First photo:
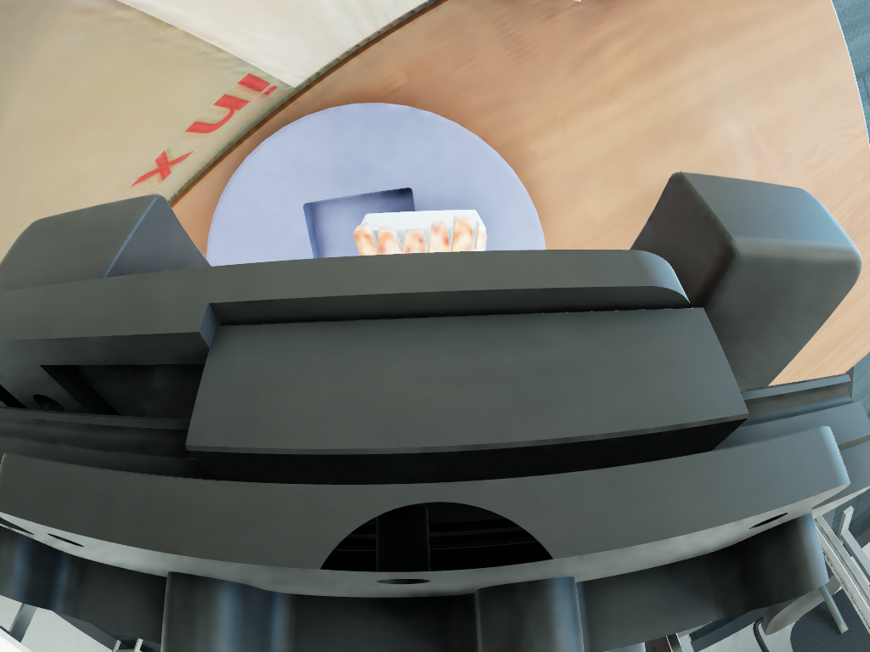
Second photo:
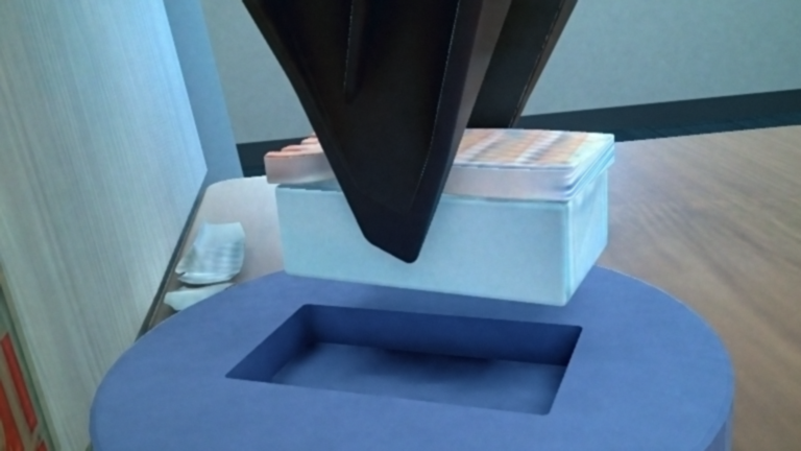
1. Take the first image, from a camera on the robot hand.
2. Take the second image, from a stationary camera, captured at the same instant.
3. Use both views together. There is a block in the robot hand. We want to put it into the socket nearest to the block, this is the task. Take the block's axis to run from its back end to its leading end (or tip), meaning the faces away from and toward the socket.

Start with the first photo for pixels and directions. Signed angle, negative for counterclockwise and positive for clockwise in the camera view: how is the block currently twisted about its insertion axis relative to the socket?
5°

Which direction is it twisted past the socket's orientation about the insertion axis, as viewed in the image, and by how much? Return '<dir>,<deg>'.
clockwise,5

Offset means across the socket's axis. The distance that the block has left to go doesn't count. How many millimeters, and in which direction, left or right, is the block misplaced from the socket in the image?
20 mm, right

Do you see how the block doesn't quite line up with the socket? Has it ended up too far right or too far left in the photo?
It's ended up too far right.

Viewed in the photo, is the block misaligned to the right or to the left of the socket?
Right
